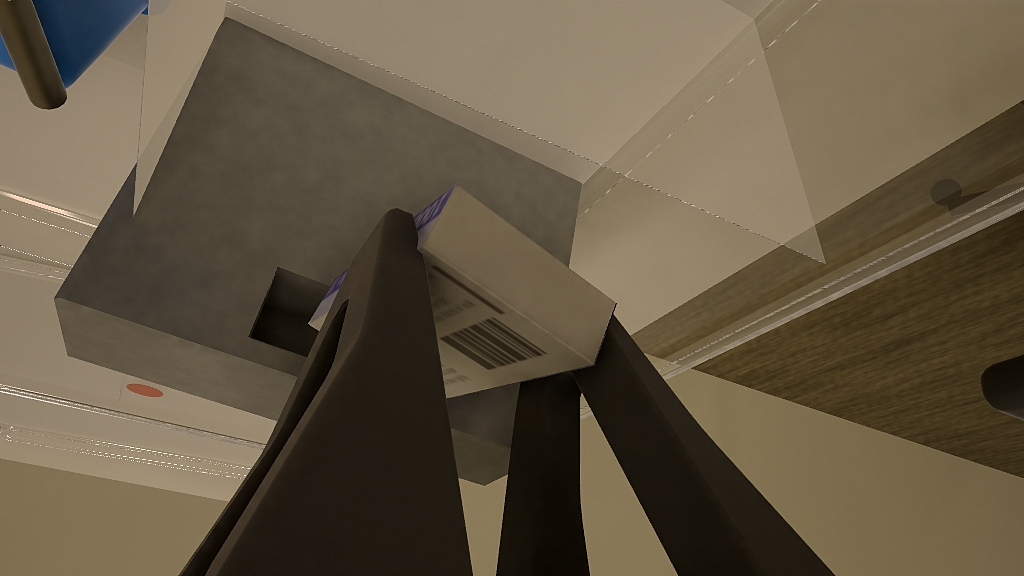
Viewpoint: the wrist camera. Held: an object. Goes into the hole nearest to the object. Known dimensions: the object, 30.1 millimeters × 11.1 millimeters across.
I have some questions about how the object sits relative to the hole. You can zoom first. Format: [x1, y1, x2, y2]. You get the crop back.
[40, 40, 550, 550]
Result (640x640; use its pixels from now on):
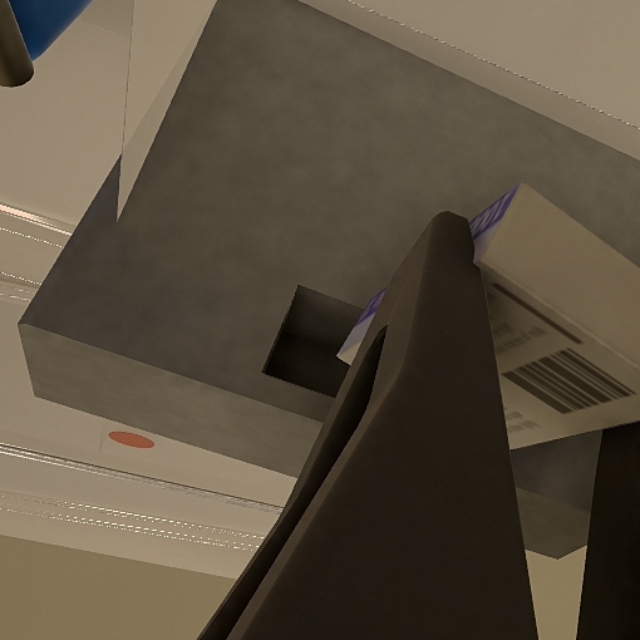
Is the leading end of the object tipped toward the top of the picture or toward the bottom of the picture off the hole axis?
Up
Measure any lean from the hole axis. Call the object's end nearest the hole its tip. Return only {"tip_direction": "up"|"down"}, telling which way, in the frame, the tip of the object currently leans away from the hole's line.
{"tip_direction": "up"}
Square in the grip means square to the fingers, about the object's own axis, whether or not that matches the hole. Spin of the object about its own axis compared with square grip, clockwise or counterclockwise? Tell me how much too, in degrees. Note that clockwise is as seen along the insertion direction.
Clockwise, 15°
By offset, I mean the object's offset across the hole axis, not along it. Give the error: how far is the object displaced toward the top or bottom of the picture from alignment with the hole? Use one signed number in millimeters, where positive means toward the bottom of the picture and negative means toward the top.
+2.2 mm
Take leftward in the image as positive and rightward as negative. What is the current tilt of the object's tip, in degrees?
6°
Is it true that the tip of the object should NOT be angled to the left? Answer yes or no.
yes
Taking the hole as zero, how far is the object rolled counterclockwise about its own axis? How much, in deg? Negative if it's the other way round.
-9
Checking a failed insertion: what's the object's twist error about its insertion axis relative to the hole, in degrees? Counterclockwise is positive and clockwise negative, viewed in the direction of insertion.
-9°
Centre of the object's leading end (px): (434, 378)
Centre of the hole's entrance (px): (388, 366)
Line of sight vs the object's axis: 23°
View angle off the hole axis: 26°
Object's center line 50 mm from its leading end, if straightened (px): (557, 222)
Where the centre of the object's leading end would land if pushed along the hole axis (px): (428, 385)
